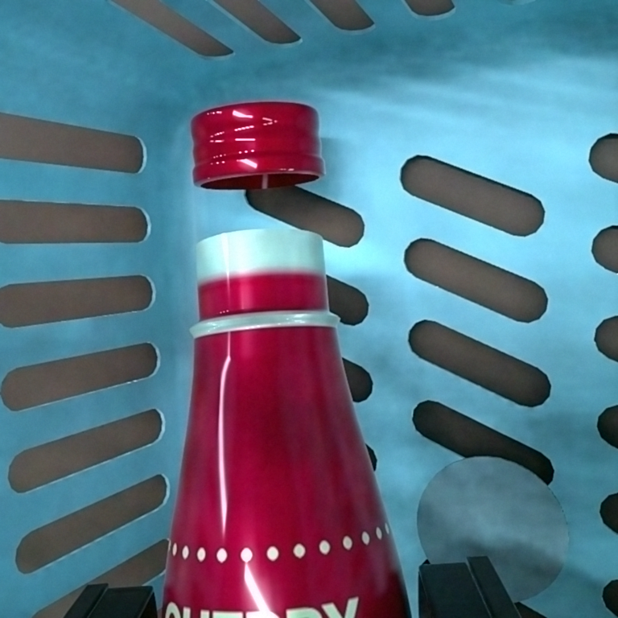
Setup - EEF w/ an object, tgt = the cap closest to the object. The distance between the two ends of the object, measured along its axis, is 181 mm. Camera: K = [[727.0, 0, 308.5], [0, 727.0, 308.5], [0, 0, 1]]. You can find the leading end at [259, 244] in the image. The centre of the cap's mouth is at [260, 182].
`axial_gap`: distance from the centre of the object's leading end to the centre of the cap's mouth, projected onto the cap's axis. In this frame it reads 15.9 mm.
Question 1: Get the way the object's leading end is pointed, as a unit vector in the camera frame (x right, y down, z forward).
[-0.08, -0.99, 0.13]
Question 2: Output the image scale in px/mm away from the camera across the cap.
0.5
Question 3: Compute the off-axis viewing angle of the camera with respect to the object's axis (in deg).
77.2°
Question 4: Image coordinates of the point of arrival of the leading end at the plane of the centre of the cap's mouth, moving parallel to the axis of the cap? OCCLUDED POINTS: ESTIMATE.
[253, 173]
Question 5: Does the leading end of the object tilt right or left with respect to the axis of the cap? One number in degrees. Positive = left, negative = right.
-0.6
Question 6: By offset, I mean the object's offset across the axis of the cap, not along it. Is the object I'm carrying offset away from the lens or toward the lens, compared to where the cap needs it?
It's offset toward the lens.
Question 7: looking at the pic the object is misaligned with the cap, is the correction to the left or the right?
to the right
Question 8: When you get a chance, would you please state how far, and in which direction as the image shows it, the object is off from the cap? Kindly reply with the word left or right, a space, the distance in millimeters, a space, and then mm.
left 1.4 mm
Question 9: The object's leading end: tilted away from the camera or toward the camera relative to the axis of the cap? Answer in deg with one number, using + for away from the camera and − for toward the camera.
10.8
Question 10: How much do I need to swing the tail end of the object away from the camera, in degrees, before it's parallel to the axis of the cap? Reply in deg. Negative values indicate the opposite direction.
10.8
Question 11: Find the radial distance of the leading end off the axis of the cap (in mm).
16.7 mm
